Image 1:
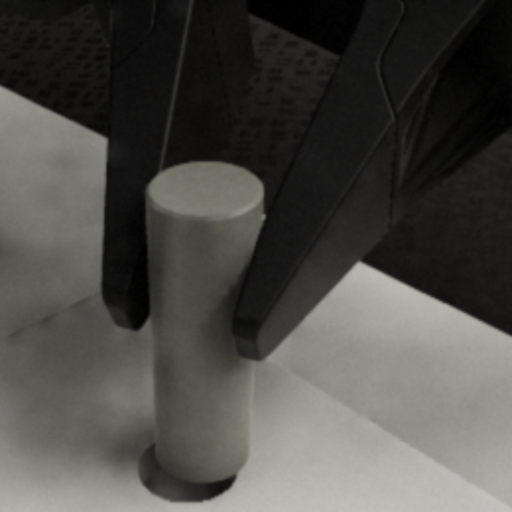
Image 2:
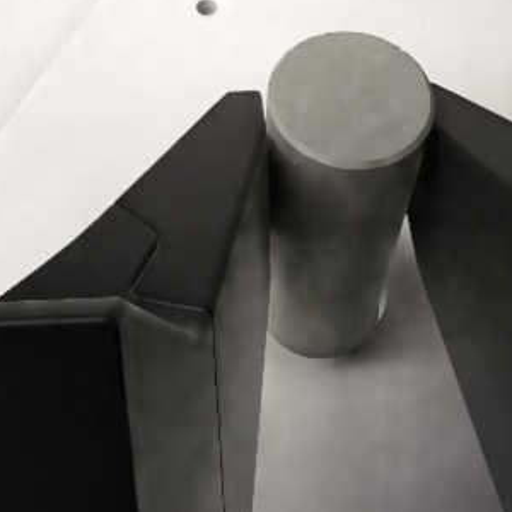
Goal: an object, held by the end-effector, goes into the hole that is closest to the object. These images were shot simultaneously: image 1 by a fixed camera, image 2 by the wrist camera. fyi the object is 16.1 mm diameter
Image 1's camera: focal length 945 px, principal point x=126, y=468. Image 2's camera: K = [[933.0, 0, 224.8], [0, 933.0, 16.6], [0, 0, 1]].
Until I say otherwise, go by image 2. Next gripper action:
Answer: Shift the object 0.6 mm right and 3.3 mm away from the camera. Then push it straight in.
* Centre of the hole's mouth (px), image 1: x=187, y=466
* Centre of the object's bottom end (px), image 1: x=202, y=451
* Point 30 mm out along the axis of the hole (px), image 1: x=182, y=321
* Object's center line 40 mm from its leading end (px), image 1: x=204, y=248
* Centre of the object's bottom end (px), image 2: x=316, y=301
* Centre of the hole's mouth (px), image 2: x=325, y=284
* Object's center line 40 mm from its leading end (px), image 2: x=342, y=146
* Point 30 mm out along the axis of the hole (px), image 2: x=352, y=179
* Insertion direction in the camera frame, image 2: [-0.02, 0.63, 0.78]
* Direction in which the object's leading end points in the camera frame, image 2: [0.01, 0.64, 0.77]
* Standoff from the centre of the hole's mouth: 1.4 mm
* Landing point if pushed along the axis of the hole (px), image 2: x=315, y=305
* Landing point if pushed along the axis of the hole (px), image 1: x=202, y=457
